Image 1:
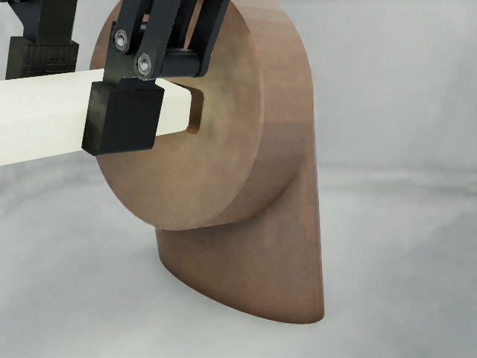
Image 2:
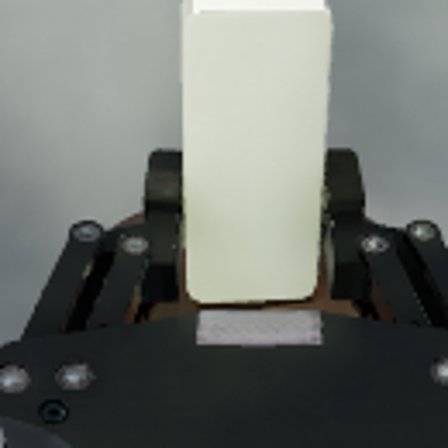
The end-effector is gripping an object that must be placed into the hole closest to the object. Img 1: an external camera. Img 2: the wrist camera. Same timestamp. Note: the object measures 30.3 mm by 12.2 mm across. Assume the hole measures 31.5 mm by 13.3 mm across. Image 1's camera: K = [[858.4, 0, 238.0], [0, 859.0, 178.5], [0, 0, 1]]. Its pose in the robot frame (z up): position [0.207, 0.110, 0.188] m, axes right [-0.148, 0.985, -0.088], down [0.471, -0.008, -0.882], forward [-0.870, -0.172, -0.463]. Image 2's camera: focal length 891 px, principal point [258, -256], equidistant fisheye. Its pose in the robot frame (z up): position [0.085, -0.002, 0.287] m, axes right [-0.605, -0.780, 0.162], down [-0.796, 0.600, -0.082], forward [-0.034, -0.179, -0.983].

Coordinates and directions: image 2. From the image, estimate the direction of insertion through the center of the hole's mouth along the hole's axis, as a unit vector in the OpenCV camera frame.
[0.00, 0.96, 0.27]
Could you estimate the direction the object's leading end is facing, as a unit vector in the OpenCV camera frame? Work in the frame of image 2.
[-0.02, 0.99, 0.13]
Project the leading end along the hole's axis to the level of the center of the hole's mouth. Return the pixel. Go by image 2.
[250, 296]
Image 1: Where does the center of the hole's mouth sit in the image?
[165, 102]
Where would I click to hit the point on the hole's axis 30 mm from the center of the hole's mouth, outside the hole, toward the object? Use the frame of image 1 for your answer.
[85, 102]
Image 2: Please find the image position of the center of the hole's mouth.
[258, 288]
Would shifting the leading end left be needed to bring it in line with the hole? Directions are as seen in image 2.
No
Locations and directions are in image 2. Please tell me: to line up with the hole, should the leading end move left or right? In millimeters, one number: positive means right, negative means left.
1.8
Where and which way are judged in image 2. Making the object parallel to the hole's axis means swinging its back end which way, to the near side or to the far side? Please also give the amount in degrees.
Near side, 8°
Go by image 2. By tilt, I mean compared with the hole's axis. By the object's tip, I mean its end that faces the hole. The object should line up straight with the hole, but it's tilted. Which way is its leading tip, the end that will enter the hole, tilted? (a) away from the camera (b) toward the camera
b
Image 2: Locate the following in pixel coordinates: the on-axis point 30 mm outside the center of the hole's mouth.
[258, 206]
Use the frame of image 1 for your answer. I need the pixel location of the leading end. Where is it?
[162, 96]
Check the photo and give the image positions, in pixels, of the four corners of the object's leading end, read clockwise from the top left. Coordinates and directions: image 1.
[134, 64], [195, 90], [191, 129], [131, 101]
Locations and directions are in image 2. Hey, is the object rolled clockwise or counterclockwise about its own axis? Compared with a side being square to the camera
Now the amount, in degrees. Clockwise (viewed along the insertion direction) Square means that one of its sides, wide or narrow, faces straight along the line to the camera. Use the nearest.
Counterclockwise, 5°
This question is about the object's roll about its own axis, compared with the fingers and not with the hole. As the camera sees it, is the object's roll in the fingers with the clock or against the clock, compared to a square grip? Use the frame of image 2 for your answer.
against the clock
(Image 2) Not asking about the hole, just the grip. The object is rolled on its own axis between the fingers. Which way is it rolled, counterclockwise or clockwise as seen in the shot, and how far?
Counterclockwise, 3°
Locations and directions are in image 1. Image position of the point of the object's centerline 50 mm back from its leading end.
[12, 119]
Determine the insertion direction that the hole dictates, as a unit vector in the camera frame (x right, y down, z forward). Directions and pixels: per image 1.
[0.67, -0.06, 0.74]
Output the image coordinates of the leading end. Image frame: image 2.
[250, 287]
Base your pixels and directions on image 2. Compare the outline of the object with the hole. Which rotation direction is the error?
Clockwise
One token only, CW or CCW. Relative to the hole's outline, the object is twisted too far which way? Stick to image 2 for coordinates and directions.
CW
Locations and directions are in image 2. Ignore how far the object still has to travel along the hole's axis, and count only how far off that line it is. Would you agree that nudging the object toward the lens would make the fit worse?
Yes
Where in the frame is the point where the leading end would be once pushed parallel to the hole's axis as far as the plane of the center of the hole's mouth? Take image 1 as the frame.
[171, 96]
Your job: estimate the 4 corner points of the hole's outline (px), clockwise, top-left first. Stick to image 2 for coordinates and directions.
[190, 276], [315, 260], [327, 299], [196, 316]
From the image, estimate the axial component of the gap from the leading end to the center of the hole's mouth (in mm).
3.7 mm
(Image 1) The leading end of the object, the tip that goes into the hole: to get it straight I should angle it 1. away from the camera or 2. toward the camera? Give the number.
1
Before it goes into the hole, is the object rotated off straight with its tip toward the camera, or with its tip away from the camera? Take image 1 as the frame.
It's rotated with its tip toward the camera.
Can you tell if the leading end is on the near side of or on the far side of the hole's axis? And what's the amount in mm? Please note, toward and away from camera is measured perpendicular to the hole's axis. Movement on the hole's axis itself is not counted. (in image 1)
Near side, 2.6 mm
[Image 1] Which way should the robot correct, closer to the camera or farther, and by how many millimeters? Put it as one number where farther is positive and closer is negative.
+2.6 mm
